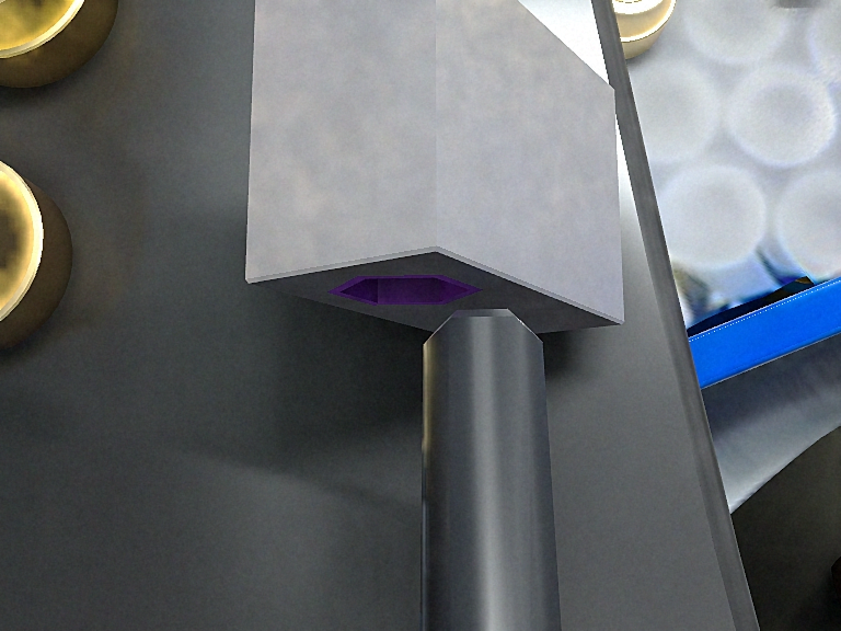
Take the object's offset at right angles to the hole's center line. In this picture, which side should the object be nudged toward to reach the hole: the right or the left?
It should be nudged toward the left.
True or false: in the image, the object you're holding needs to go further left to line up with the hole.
True
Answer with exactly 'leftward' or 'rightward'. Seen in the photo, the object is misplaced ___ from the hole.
rightward
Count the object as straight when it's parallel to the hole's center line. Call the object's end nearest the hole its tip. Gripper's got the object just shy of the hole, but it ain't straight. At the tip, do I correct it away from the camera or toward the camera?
Toward
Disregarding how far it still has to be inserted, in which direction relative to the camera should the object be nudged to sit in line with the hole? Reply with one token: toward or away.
away
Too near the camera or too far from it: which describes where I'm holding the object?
Too near the camera.
